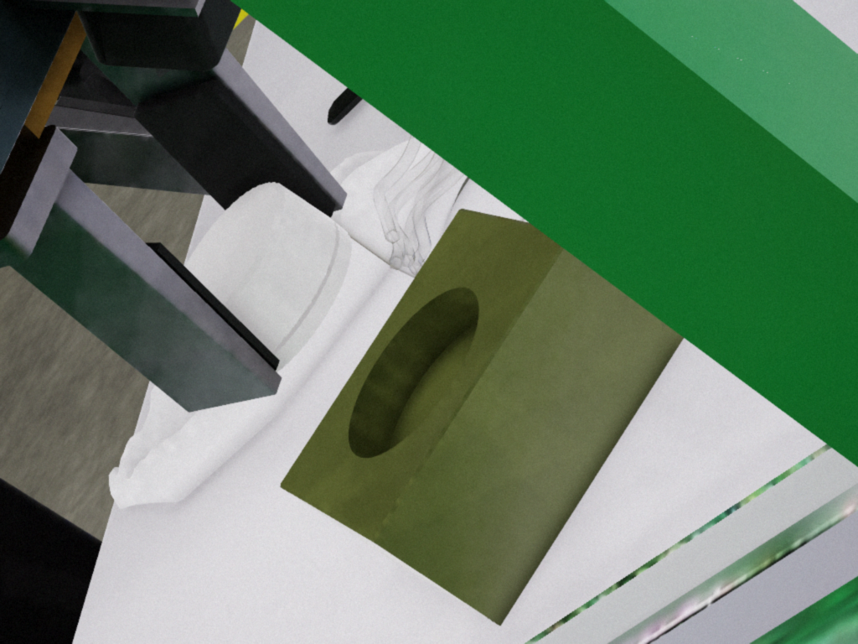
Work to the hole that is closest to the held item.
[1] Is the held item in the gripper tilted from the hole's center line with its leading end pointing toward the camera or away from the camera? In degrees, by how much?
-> 2° away
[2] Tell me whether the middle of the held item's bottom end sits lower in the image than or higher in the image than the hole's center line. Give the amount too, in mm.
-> 3.2 mm lower
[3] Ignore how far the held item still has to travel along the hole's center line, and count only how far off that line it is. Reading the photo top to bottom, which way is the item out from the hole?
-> Toward the bottom
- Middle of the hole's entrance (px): [412, 371]
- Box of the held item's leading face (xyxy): [234, 228, 352, 386]
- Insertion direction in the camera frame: [0.76, 0.54, 0.37]
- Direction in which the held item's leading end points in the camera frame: [0.75, 0.53, 0.39]
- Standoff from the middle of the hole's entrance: 30.6 mm
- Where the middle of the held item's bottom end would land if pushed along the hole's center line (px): [406, 385]
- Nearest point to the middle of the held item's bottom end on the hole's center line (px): [299, 292]
